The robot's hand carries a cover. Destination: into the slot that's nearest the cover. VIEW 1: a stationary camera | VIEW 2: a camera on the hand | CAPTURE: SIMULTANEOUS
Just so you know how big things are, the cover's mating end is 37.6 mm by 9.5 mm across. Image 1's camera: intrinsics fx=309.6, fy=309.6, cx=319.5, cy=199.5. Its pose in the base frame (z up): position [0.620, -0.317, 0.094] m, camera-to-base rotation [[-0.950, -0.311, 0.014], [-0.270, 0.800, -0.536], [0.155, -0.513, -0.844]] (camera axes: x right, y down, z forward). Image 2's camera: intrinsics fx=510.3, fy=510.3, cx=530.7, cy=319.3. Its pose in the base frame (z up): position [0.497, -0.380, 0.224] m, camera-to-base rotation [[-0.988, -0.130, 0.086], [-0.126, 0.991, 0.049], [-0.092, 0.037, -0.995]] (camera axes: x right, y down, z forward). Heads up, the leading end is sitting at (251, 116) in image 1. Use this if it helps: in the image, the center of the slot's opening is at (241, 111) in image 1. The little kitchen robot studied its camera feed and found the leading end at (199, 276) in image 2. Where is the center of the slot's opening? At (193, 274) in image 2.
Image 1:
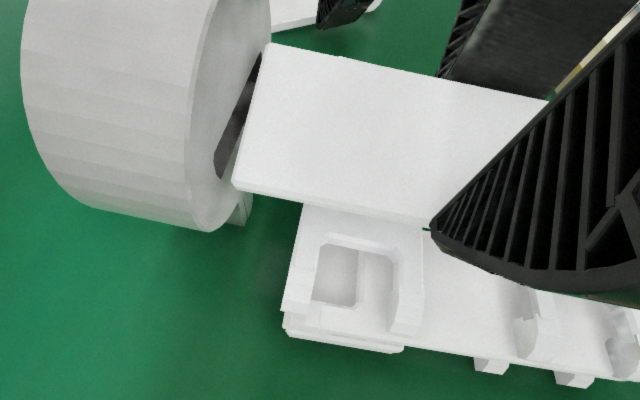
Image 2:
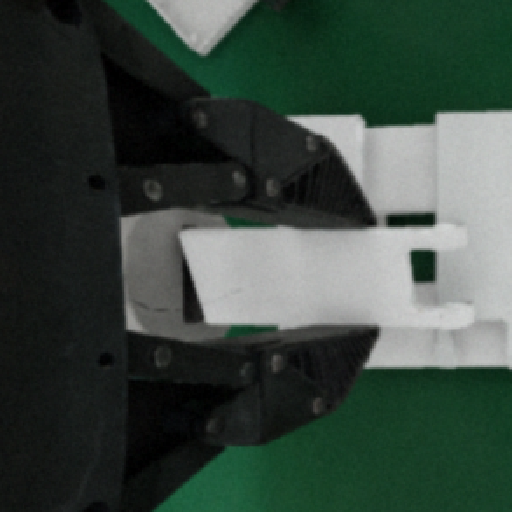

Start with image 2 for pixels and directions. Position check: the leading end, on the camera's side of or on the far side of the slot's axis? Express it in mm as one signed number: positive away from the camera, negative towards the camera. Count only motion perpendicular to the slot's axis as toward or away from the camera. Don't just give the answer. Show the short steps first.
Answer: Image 2: leading end at (199, 276), slot at (193, 274)
Image 1: leading end at (251, 116), slot at (241, 111)
Let g be the gap along the axis, d the offset away from image 2's camera, and s the offset downward in image 2
s ≈ 0.9 mm
In image 2 it looks 2.0 mm out along the axis: 0.78 g + 0.63 d = 2.0
In image 1 it looks 0.5 mm across the axis (down is positive): 0.67 d + 0.74 s = 0.5
Solving: g = 2.8 mm, d = -0.2 mm
So: -0.2
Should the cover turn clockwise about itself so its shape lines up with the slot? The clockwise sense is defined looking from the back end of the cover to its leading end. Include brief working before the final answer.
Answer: Across its leading end, its midline runs from (184, 229) to (213, 321)
Matched to the slot, that would run from (198, 228) to (200, 324)
So it's rolled about 21° counterclockwise
So: Yes
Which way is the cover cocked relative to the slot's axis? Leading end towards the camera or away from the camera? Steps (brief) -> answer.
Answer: If it were straight, the cover would be seen about 52° from end-on
It's seen about 50° from end-on
Its back end leans 52 - 50 = 2° towards the camera, so its leading end points away from the camera
So: Away
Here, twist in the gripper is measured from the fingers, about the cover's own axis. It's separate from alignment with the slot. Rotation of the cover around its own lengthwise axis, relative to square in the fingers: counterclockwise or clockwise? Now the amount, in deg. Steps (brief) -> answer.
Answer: Across its leading end, its midline runs from (184, 229) to (213, 321)
Square in the fingers, that would run from (197, 228) to (201, 324)
So it's rolled about 19° counterclockwise
So: 19° counterclockwise
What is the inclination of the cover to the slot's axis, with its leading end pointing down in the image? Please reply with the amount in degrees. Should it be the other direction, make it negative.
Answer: 0
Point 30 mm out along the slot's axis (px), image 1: (357, 138)
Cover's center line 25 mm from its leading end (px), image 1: (349, 136)
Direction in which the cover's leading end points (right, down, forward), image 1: [-0.98, -0.20, -0.02]
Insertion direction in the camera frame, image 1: [-0.97, -0.22, -0.05]
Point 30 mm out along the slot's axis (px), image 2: (266, 275)
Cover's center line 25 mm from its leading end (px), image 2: (258, 277)
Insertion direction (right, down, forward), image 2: [-1.00, -0.02, 0.09]
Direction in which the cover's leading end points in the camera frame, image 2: [-0.99, -0.02, 0.12]
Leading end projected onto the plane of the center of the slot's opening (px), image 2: (193, 276)
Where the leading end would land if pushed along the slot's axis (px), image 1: (240, 113)
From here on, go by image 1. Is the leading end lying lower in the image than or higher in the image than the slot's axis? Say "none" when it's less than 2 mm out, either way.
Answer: none
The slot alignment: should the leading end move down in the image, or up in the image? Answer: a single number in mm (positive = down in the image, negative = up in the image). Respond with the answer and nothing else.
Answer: -0.5
